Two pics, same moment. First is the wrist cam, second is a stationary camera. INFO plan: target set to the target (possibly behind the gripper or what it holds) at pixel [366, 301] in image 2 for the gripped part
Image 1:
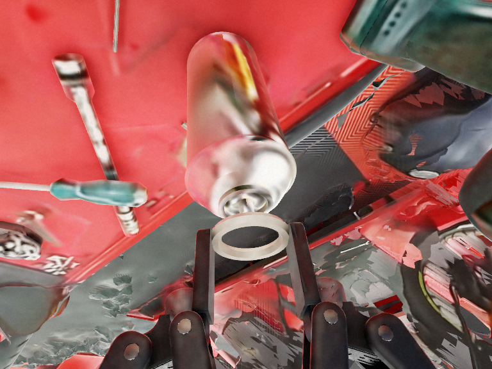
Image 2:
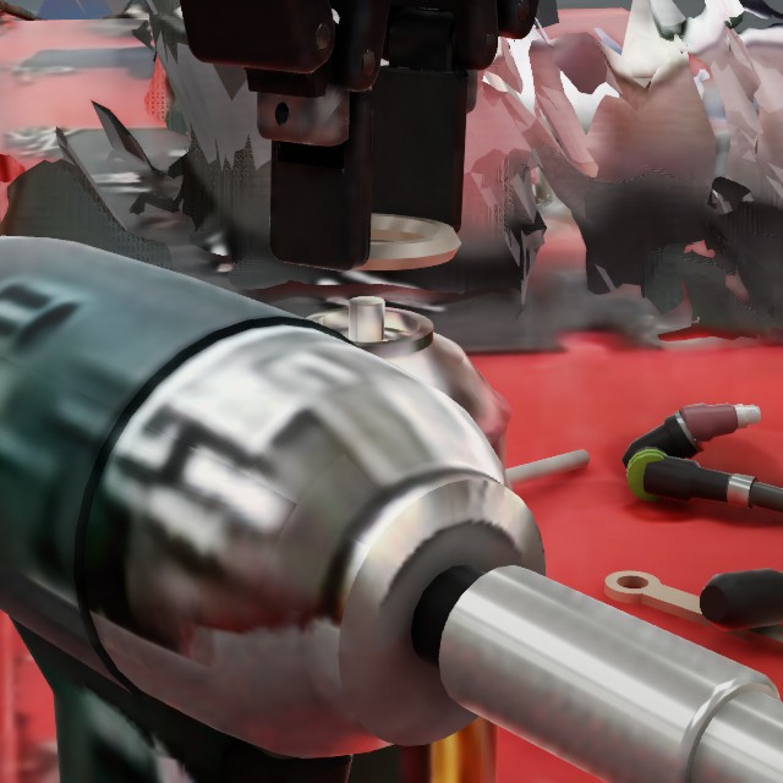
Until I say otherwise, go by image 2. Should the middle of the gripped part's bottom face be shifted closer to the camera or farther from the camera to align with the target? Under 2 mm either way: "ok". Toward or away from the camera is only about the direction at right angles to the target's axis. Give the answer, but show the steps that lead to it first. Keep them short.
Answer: Image 2: leading end at x=367, y=253, target at x=366, y=301
Image 1: leading end at x=249, y=233, target at x=247, y=215
Let g be the gap along the axis, d the offset away from image 2's camera, and s the offset to the right in image 2
s ≈ 0.1 mm
In image 2 it looks 10.7 mm out along the axis: 0.96 g + 0.29 d = 10.7
In image 1 it looks -0.4 mm across the axis (right is positive): -0.9 d - 0.43 s = -0.4
Solving: g = 11.0 mm, d = 0.4 mm
Final answer: ok

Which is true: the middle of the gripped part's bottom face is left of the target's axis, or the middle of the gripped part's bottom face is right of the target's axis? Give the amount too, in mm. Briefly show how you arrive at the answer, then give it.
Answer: Leading end at x=367, y=253, target at x=366, y=301
Gap along the axis ≈ 11.1 mm
Pushed straight on, it lands at x=367, y=300
Its miss has a component of 0.5 px right
Scale that way ≈ 4.47 px/mm
Offset = 0.5 / 4.47 = 0.1 mm
Final answer: 0.1 mm right

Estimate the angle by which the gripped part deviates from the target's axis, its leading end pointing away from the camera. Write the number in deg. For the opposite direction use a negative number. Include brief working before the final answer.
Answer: If it were straight, the gripped part would be seen about 75° from end-on
It's seen about 79° from end-on
Its rear end leans 79 - 75 = 4° farther from the camera, so its leading end points closer to the camera
Final answer: -4
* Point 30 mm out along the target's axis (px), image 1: x=256, y=268
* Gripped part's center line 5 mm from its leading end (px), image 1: x=250, y=242
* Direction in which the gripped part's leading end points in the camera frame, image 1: [-0.06, -0.76, 0.65]
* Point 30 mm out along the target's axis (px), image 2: x=367, y=169
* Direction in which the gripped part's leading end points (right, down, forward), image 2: [-0.02, 0.97, 0.26]
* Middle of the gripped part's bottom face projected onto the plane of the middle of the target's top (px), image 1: x=246, y=215
